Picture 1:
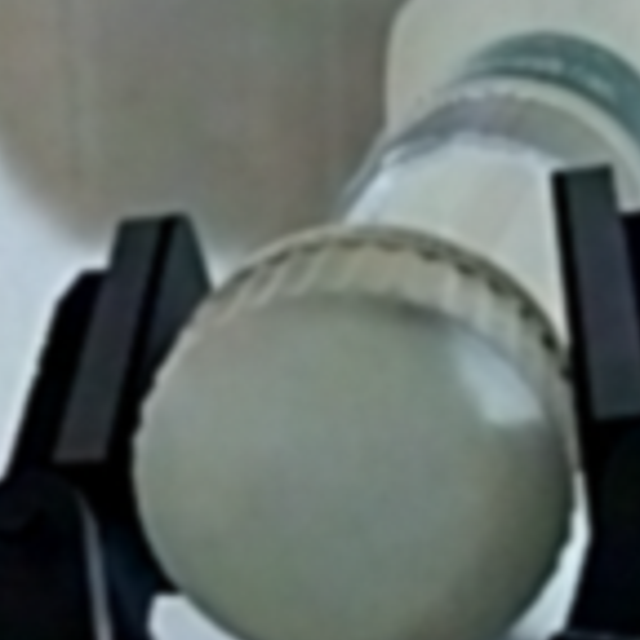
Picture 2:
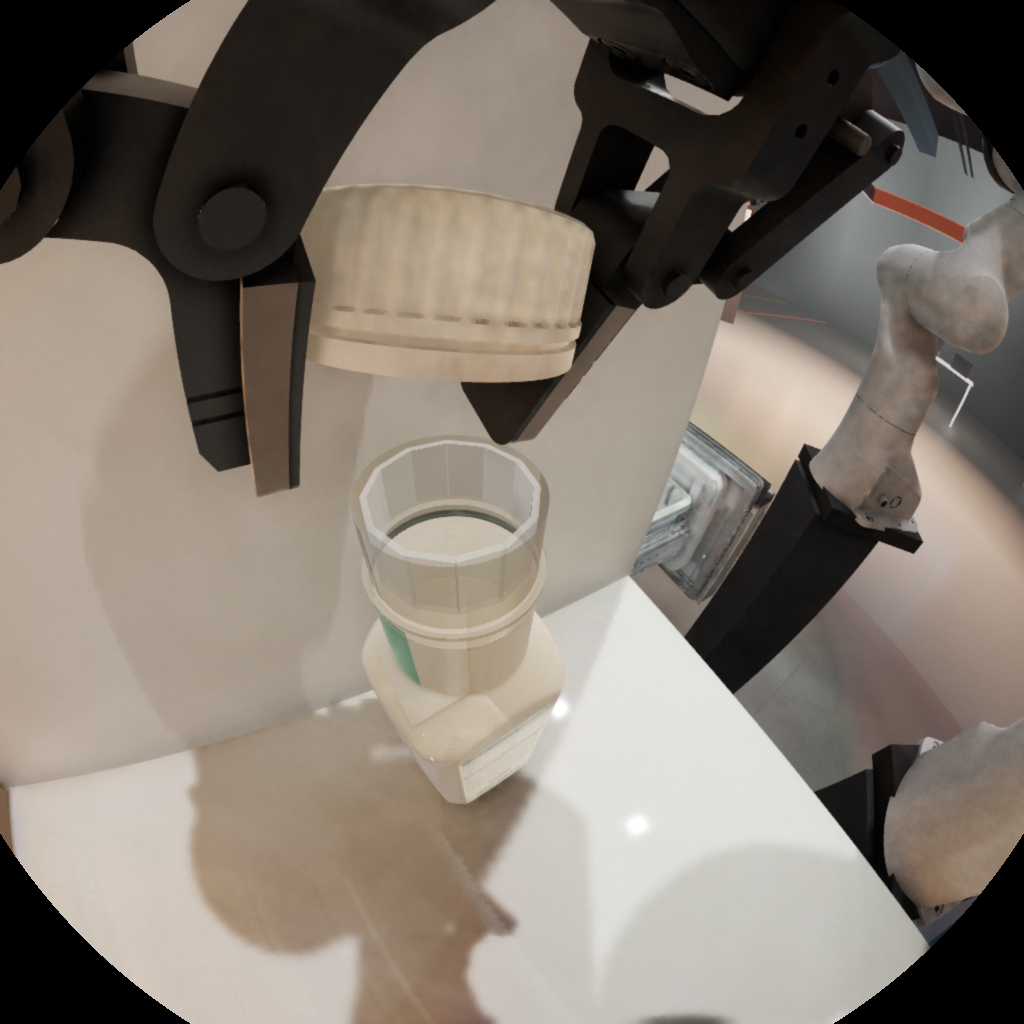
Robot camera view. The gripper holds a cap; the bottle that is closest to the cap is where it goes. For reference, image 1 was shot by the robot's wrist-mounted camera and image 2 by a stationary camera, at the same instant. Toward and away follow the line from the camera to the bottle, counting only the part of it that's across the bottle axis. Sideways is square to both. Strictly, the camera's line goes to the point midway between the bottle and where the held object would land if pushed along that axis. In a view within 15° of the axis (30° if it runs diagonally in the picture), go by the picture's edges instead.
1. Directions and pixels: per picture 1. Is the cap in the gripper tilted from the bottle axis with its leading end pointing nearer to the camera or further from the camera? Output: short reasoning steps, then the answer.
If it were straight, the cap would be seen about 31° from end-on
It's seen about 24° from end-on
Its rear end leans 31 - 24 = 7° nearer to the camera, so its leading end points further from the camera
=> Further
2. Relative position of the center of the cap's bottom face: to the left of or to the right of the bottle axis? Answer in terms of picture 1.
Left
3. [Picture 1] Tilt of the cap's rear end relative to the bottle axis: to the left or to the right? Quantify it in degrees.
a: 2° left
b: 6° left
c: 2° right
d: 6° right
d
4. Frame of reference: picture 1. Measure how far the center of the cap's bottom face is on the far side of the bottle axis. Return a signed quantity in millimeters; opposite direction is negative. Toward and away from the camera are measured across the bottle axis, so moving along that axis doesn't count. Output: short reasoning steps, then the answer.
Picture 1: leading end at (374, 417), bottle at (476, 286)
Picture 2: leading end at (429, 337), bottle at (450, 491)
Let g be the gap along the axis, d the offset away from picture 1's camera, and s the offset to the right in picture 1
s ≈ -2.0 mm
In picture 1 it looks 16.6 mm out along the axis: 0.42 g + 0.91 d + 0.01 s = 16.6
In picture 2 it looks 22.2 mm out along the axis: 0.76 g - 0.65 d - 0.08 s = 22.2
Solving: g = 32.0 mm, d = 3.5 mm
=> +3.5
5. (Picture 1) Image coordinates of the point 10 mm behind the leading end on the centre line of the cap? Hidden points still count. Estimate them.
(362, 458)
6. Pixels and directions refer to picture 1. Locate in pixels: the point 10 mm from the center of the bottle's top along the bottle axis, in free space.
(457, 318)
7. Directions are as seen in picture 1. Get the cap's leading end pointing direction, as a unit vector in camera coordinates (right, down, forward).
[0.12, -0.20, 0.97]
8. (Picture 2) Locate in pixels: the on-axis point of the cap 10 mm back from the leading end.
(437, 269)
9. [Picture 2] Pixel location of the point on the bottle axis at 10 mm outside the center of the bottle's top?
(448, 448)
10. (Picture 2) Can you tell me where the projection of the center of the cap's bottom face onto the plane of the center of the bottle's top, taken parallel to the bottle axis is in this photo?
(437, 502)
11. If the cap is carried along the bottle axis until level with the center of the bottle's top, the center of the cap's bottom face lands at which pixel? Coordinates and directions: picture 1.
(448, 300)
